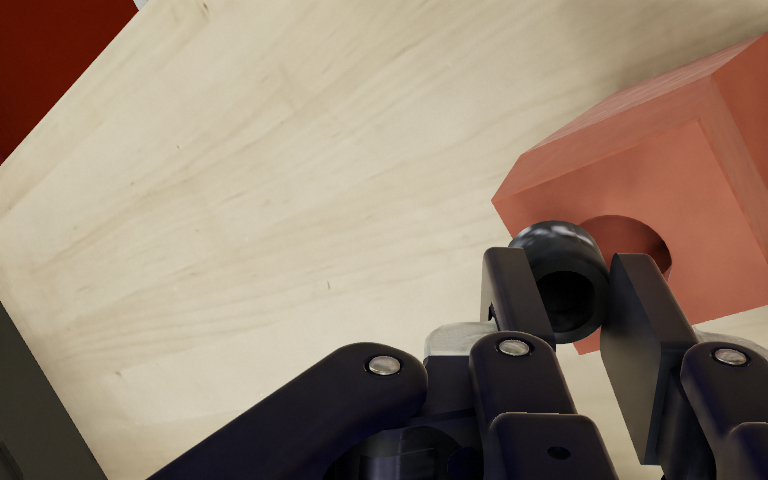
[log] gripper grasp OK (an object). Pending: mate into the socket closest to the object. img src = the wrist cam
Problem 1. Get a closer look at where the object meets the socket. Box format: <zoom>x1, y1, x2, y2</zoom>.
<zoom>410, 110, 740, 440</zoom>
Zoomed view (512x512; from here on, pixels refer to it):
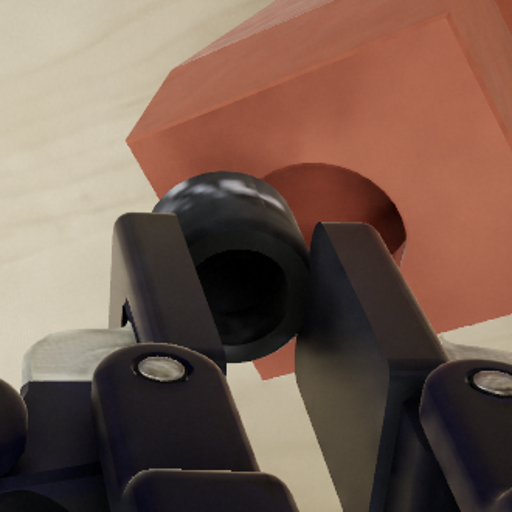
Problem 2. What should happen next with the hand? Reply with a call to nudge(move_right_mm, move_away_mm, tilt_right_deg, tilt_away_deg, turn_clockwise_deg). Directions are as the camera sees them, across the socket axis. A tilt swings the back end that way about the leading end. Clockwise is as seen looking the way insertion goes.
nudge(12.1, 1.9, -17, 12, 0)
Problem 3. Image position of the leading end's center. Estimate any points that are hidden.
(219, 241)
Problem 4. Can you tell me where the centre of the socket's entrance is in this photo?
(318, 237)
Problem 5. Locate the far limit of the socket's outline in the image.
(290, 302)
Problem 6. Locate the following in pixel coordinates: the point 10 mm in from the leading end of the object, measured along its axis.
(228, 274)
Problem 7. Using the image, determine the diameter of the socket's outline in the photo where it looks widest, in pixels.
174 px
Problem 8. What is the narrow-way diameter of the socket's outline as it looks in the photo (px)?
144 px
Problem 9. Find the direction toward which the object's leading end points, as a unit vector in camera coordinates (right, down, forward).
[0.05, -0.39, 0.92]
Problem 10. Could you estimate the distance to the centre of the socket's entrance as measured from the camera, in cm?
20.1 cm
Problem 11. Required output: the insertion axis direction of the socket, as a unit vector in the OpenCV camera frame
[0.38, -0.47, 0.80]
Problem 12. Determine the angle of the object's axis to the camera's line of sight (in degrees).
25°
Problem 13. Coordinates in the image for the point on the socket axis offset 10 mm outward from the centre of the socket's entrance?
(305, 274)
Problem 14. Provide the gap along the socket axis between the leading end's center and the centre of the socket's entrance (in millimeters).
13.4 mm
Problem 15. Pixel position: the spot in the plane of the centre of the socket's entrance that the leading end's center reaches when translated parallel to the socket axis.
(241, 194)
